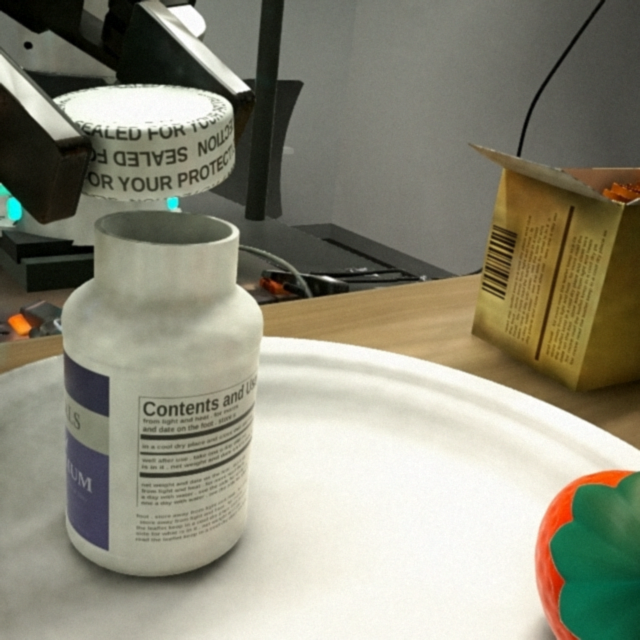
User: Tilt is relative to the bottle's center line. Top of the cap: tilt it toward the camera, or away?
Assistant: Away
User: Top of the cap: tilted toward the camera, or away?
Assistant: Toward
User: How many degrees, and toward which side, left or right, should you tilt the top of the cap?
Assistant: 5.8 degrees, right
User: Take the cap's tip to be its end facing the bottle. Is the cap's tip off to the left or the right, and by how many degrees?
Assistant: The right, 5.8°
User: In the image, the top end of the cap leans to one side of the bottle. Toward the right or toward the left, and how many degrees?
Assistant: Toward the left, 5.8°
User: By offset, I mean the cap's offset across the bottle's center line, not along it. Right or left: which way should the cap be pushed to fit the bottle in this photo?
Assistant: It should be pushed to the right.
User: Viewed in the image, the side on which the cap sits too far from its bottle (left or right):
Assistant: Left
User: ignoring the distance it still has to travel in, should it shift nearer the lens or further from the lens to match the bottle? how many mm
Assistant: nearer the lens, 3.7 mm
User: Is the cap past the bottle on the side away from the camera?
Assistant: Yes
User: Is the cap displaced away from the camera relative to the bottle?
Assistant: Yes
